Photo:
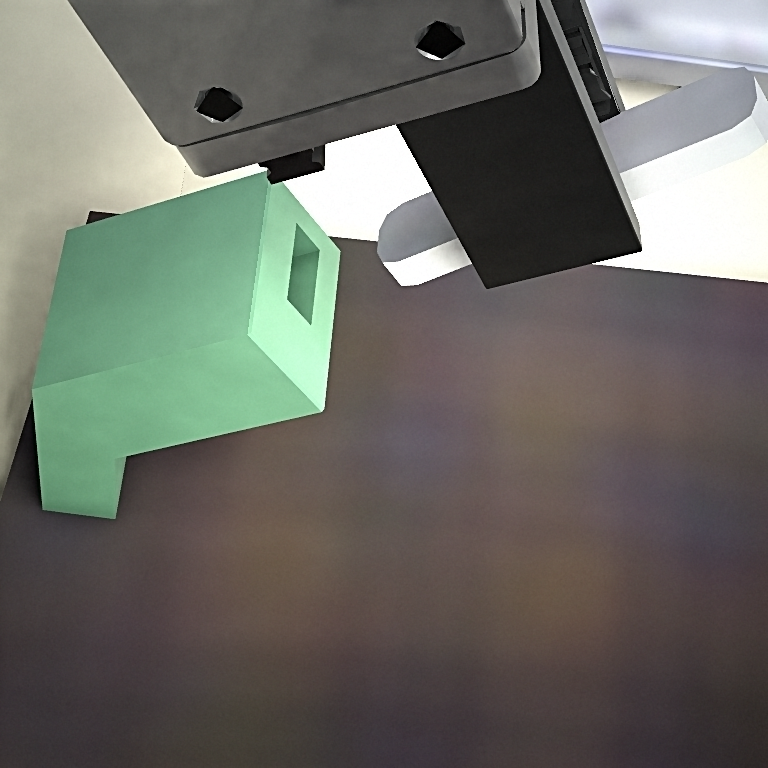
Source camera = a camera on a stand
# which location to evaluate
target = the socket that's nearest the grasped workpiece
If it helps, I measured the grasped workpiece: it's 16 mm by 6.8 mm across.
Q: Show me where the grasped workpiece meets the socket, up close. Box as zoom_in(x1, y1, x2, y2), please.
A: zoom_in(250, 160, 500, 410)
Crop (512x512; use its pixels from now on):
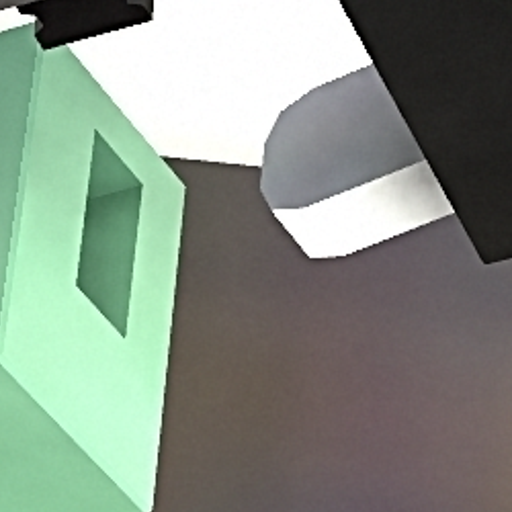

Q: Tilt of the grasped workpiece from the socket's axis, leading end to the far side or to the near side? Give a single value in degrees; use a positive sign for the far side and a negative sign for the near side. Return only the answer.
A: 0

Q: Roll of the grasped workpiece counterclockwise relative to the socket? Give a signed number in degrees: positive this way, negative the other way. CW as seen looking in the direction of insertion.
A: -7

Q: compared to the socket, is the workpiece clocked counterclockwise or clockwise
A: clockwise

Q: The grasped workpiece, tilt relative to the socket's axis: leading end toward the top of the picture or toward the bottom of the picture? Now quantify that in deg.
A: 6° down

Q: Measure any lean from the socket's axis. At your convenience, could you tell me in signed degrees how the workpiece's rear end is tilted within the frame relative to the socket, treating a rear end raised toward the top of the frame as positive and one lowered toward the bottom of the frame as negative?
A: +6°

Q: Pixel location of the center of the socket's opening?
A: (110, 233)

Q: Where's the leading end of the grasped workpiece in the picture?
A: (281, 189)

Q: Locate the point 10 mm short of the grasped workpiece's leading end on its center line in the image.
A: (375, 151)

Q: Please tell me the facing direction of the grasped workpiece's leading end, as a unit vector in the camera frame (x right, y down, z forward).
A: [-0.85, 0.31, 0.42]

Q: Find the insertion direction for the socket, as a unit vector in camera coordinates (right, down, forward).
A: [-0.89, 0.20, 0.42]

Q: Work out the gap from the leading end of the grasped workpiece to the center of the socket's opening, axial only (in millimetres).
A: 18.0
